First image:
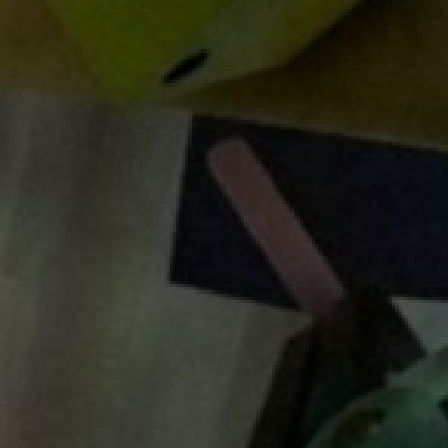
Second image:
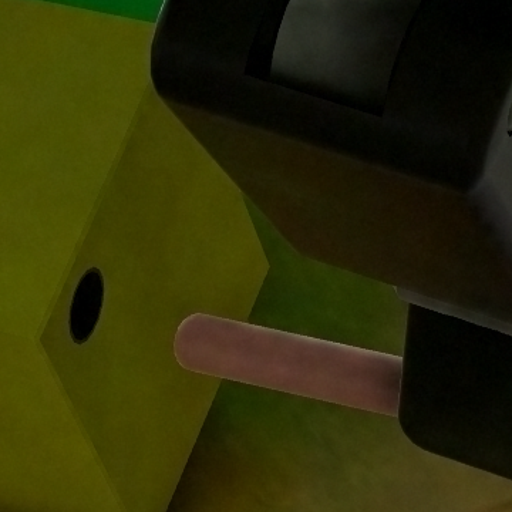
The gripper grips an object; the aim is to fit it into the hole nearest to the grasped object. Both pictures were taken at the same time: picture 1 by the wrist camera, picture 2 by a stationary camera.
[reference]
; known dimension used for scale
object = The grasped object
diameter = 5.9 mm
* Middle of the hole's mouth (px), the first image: [185, 67]
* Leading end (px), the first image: [220, 144]
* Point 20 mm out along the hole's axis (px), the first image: [266, 187]
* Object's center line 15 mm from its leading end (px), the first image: [281, 236]
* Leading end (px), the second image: [180, 338]
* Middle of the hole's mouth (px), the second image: [86, 305]
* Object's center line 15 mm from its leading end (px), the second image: [314, 368]
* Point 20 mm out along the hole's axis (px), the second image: [263, 346]
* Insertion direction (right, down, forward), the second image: [-0.91, -0.21, 0.35]
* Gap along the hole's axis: 11.6 mm
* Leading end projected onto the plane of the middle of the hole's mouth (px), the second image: [78, 314]
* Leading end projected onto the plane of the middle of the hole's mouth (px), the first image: [174, 76]

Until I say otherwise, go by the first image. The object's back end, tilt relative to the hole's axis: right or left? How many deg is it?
0 degrees

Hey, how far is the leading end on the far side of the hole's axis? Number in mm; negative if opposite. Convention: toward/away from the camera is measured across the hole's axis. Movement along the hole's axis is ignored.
0.2

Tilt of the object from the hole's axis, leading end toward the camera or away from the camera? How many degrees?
Away, 1 degree
